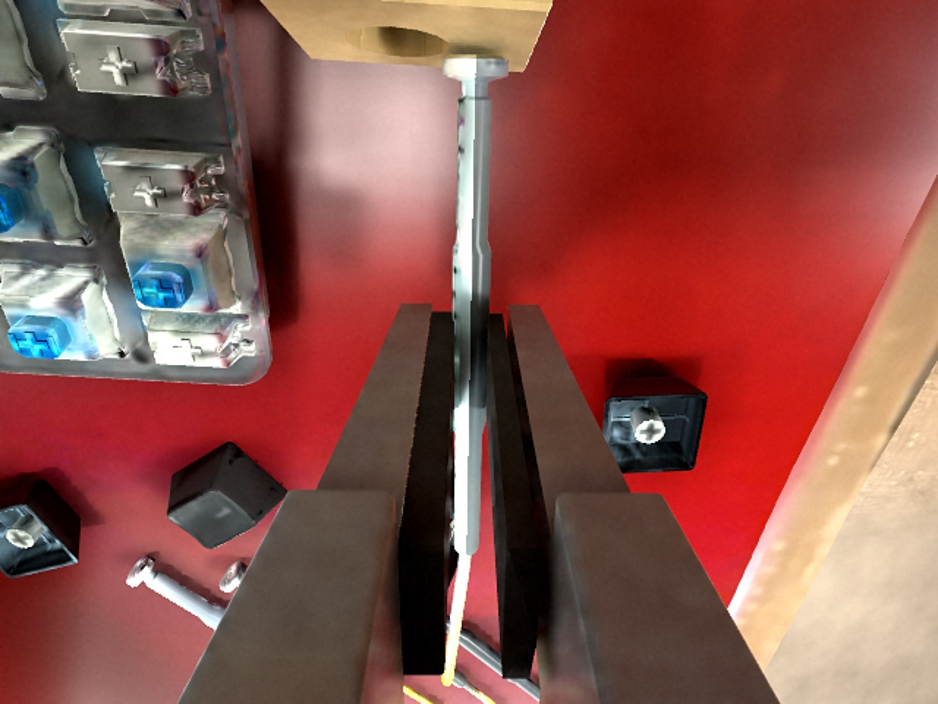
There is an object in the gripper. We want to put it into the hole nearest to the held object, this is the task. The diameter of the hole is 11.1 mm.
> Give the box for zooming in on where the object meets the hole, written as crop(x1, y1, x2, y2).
crop(210, 0, 680, 470)
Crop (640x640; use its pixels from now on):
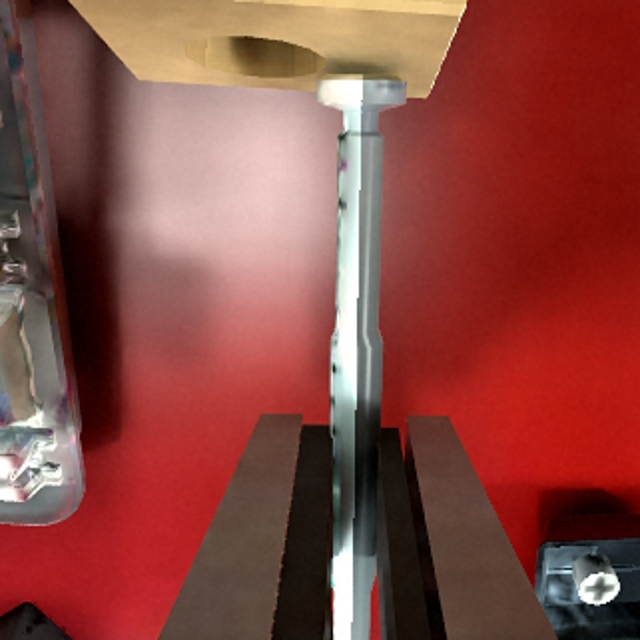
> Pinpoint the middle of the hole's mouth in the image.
[255, 58]
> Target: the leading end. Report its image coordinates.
[361, 75]
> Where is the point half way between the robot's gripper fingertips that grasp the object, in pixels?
[353, 481]
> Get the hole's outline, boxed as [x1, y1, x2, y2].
[183, 36, 325, 77]
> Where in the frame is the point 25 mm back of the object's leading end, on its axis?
[351, 381]
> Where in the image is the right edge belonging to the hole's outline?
[326, 64]
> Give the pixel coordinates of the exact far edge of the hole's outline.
[258, 77]
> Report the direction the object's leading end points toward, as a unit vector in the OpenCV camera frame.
[0.03, -0.91, -0.40]
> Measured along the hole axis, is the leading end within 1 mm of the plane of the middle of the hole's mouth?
yes
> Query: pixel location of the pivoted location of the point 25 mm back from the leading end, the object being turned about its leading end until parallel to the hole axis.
[344, 393]
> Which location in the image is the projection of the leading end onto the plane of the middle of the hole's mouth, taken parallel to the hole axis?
[362, 65]
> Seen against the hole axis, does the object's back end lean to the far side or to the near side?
far side
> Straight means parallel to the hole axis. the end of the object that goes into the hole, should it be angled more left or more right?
right
